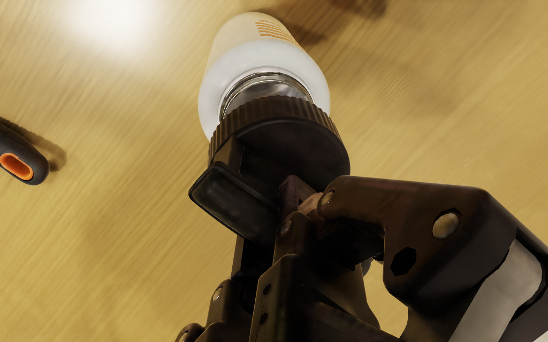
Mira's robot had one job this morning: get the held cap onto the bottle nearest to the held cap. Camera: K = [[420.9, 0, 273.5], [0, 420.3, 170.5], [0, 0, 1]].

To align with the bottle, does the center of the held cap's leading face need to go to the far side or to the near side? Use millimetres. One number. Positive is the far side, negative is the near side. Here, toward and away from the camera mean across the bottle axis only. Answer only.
+0.1
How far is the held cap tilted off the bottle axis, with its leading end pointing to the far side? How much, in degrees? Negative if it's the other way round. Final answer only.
-11
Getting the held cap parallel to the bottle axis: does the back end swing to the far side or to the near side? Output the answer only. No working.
Near side
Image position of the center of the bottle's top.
[269, 127]
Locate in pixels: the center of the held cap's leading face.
[274, 154]
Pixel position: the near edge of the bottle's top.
[259, 79]
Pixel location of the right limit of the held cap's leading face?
[339, 141]
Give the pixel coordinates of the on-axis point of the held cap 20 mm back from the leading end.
[279, 178]
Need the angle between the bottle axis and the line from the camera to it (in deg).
20°
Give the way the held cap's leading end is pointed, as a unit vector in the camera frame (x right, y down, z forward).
[-0.11, -0.59, 0.80]
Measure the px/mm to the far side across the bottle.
1.6
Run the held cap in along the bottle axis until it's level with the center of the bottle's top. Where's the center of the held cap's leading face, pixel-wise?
[269, 127]
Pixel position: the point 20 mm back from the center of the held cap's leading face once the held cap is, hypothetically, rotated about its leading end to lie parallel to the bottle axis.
[278, 171]
